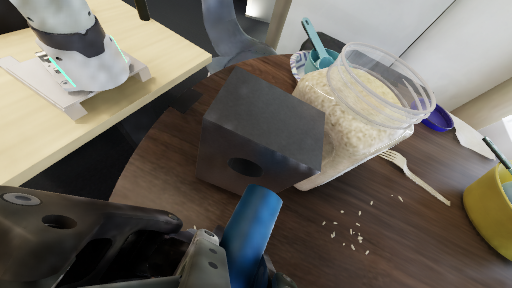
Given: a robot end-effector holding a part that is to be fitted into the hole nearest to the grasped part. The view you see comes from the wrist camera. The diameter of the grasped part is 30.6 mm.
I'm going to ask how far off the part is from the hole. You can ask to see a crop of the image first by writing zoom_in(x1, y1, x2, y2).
zoom_in(140, 68, 360, 288)
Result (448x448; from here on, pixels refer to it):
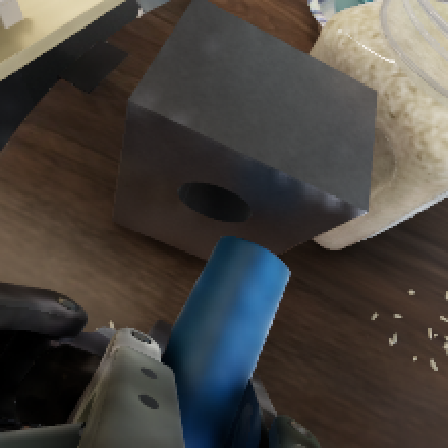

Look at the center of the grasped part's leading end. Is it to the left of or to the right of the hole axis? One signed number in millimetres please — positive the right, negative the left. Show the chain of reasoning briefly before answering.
Leading end at (253, 256), hole at (214, 203)
Gap along the axis ≈ 15.1 mm
Pushed straight in, it lands at (263, 222)
Its miss has a component of 51.8 px to the right
Scale that way ≈ 2.41 px/mm
Offset = 51.8 / 2.41 = 21.5 mm
Final answer: 21.5

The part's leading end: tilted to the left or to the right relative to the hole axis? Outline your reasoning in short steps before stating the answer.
Leading end at (253, 256)
50 mm back along its center line: (189, 397)
If it were straight, that would be at (213, 409)
The difference has a component of 26.8 px to the left
At about 3.2 px/mm, that's 26.8 / 3.2 = 8.4 mm
Its tail end leans asin(8.4 / 50) = 10° that way, so its leading end points to the right
Final answer: Right
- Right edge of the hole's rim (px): (251, 215)
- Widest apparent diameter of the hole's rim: 78 px
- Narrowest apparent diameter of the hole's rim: 32 px
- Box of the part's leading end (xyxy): [219, 234, 290, 277]
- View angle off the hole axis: 66°
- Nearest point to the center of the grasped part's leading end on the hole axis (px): (202, 237)
